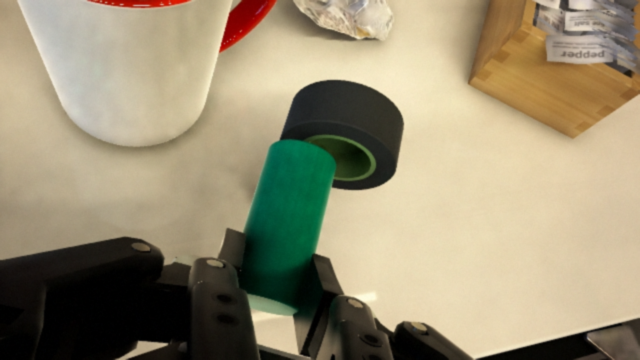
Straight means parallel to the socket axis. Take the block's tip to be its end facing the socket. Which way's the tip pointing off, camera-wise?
Toward the camera.

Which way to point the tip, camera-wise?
Away from the camera.

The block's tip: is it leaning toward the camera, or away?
toward

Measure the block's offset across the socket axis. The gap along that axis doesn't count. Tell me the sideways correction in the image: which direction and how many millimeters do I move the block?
Right, 14 mm

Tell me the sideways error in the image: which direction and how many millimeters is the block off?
Left, 14 mm

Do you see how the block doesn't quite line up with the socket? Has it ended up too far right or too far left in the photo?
It's ended up too far left.

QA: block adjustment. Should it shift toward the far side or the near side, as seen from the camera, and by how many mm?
Far side, 2 mm

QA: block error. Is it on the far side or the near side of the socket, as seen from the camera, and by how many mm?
Near side, 2 mm

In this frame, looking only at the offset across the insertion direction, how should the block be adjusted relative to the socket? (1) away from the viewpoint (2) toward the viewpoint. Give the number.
1
